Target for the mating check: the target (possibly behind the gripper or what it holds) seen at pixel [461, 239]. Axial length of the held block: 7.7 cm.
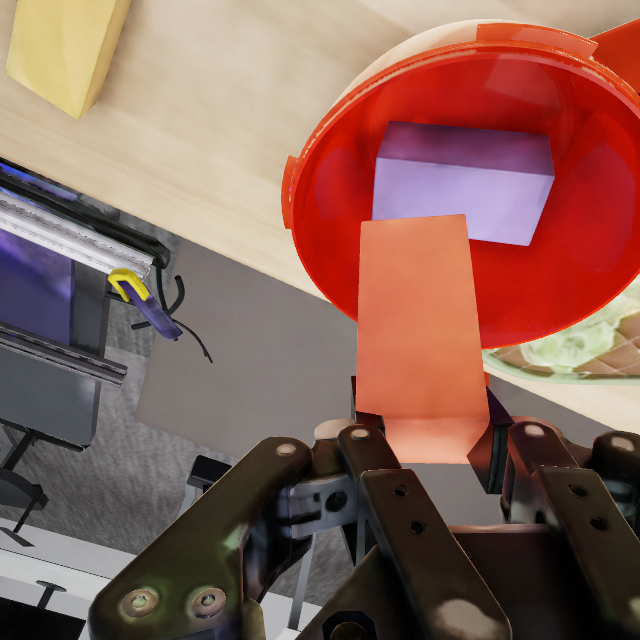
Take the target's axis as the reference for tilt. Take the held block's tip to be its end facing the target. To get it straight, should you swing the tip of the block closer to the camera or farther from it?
farther
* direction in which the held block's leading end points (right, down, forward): [0.07, -0.83, 0.55]

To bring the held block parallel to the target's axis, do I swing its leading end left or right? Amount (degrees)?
5.8° right

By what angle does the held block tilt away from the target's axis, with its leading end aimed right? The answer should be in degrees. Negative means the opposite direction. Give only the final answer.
-5.8

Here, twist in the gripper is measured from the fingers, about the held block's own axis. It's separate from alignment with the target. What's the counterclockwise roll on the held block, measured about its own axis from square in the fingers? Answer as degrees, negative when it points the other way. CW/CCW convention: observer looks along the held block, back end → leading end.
9.5
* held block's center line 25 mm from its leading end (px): (415, 303)
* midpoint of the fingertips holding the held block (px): (410, 401)
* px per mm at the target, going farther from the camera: 2.0
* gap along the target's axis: 8.0 mm
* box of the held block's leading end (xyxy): [360, 212, 465, 282]

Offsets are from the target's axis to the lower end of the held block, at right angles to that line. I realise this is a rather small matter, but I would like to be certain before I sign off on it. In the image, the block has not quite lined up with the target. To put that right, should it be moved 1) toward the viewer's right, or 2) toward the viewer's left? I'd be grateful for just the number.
1

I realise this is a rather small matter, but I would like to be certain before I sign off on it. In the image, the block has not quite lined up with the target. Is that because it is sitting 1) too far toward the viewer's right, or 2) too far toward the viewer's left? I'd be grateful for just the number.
2
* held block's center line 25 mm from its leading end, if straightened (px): (407, 296)
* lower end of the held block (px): (412, 250)
